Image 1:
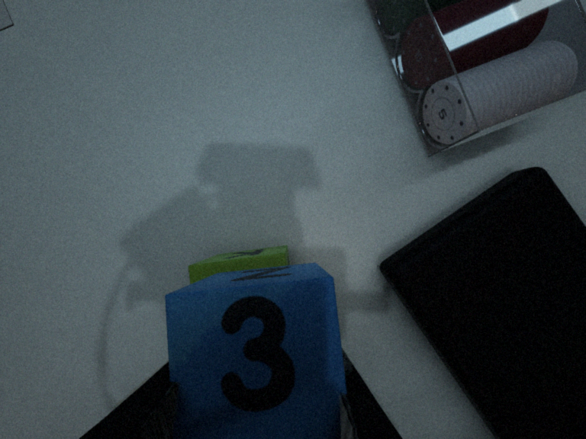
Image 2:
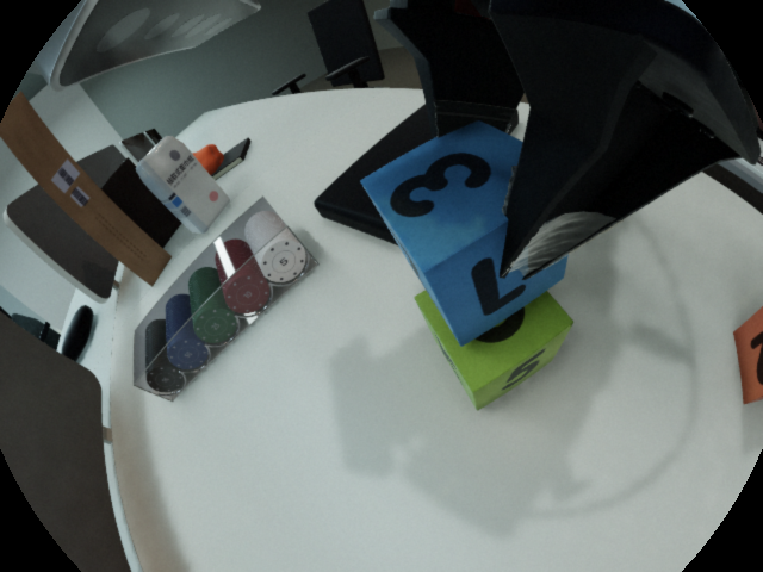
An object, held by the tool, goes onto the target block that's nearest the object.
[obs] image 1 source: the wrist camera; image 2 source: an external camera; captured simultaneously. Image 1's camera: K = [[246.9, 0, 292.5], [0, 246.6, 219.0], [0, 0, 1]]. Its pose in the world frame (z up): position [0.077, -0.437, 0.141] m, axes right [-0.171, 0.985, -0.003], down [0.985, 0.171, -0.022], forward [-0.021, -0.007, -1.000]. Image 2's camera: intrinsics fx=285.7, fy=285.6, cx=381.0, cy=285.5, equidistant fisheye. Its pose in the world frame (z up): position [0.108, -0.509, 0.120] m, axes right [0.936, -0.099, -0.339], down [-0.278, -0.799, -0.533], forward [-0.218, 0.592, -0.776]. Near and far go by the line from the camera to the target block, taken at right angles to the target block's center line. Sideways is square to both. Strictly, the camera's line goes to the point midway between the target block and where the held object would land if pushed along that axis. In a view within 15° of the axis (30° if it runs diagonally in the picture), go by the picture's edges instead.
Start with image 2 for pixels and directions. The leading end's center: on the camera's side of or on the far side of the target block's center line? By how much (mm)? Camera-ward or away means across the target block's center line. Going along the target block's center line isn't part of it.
Far side, 16 mm
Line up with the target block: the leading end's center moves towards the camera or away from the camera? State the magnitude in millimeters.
Towards, 16 mm
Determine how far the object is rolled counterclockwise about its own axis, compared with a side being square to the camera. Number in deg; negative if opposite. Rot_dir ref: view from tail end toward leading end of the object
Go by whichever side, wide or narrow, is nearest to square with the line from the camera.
23.6
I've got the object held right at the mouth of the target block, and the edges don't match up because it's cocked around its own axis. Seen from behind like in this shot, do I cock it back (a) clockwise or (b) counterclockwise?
b
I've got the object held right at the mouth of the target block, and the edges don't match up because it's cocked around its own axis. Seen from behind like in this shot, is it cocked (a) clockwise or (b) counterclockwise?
a
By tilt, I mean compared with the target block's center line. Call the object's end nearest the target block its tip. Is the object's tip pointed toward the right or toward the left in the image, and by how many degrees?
Toward the right, 3.8°
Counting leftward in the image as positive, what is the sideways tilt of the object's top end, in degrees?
3.8°
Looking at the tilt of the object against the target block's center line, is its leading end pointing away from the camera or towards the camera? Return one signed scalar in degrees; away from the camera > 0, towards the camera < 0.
1.1
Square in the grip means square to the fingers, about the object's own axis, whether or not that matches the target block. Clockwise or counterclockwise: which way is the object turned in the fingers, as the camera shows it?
counterclockwise
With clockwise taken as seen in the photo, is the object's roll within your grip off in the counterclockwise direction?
Yes
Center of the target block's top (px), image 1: x=242, y=307
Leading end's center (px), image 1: x=271, y=319
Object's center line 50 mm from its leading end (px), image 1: x=257, y=374
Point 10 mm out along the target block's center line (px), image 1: x=238, y=314
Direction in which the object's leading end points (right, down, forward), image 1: [-0.01, 0.09, 1.00]
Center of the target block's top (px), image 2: x=491, y=308
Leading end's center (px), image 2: x=482, y=269
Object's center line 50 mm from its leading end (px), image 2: x=457, y=173
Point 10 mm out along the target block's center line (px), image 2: x=491, y=296
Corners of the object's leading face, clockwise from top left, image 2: x=408, y=262, x=494, y=210, x=564, y=278, x=461, y=347
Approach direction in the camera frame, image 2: [0.34, 0.53, 0.78]
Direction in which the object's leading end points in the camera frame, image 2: [0.40, 0.51, 0.76]
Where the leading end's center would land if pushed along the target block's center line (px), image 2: x=482, y=277
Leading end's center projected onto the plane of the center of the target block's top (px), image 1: x=272, y=314
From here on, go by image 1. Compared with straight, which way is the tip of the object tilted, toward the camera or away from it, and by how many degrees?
Away from the camera, 3.9°
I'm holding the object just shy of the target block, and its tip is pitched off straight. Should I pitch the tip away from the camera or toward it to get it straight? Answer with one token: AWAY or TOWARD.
TOWARD
